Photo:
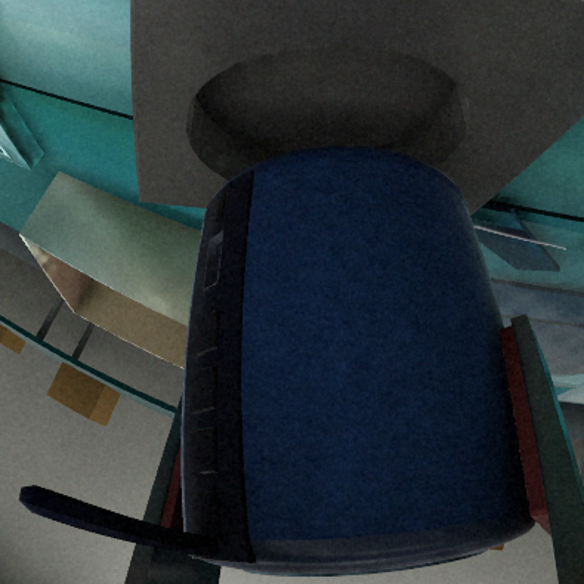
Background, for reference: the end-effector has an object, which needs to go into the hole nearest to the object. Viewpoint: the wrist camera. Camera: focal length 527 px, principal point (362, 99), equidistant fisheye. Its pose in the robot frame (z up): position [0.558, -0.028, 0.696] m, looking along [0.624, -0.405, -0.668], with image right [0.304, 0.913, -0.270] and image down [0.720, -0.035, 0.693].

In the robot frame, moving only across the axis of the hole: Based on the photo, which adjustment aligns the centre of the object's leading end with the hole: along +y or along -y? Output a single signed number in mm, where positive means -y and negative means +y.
-6.4
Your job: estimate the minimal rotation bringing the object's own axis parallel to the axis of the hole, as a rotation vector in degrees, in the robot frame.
[4, 11, -4]
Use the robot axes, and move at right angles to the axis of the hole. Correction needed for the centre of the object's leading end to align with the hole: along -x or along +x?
-x
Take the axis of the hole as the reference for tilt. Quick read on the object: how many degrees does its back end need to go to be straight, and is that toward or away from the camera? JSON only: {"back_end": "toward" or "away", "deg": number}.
{"back_end": "away", "deg": 12}
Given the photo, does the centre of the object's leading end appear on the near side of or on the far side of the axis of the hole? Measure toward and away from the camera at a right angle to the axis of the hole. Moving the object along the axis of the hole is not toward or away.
far side
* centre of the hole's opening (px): (328, 138)
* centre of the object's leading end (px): (336, 231)
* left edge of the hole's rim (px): (188, 145)
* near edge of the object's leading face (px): (330, 142)
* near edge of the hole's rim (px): (322, 42)
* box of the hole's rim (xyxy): [186, 43, 469, 198]
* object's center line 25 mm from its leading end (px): (342, 312)
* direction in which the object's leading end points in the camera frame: [-0.09, -0.67, 0.74]
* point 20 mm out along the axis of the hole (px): (332, 206)
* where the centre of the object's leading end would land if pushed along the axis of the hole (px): (332, 170)
